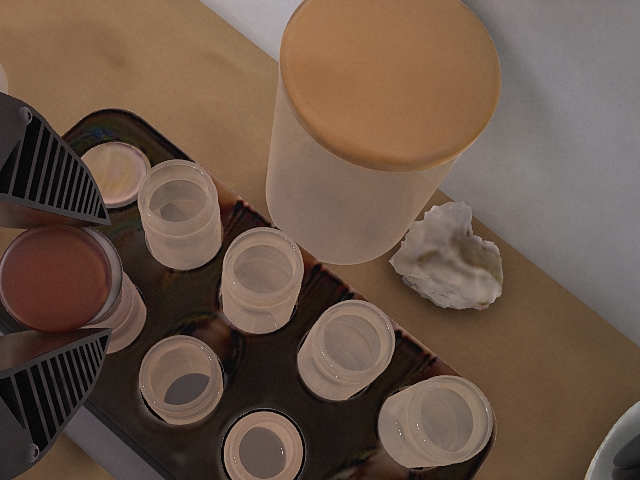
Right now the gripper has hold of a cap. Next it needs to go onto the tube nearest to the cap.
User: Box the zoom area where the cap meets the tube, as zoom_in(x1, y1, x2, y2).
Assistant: zoom_in(0, 170, 190, 360)
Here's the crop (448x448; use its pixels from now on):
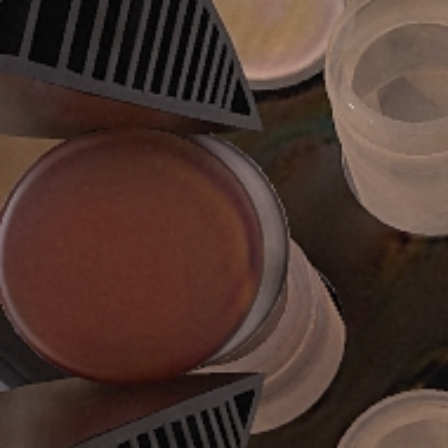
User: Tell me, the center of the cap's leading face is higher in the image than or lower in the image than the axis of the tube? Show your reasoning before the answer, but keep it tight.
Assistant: Leading end at x=161, y=249, tube at x=210, y=291
Gap along the axis ≈ 30.1 mm
Pushed straight on, it lands at x=211, y=312
Its miss has a component of 21.3 px toward the bottom of the picture
Scale that way ≈ 6.86 px/mm
Offset = 21.3 / 6.86 = 3.1 mm
Answer: lower
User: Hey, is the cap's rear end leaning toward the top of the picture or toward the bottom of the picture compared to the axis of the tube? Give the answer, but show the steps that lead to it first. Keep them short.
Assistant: Leading end at x=161, y=249
10 mm back along its center line: x=139, y=253
If it were straight, that would be at x=140, y=224
The difference has a component of 28.1 px toward the bottom of the picture
At about 8.26 px/mm, that's 28.1 / 8.26 = 3.4 mm
Its rear end leans asin(3.4 / 10) = 20° that way, so its leading end points toward the top of the picture
Answer: down
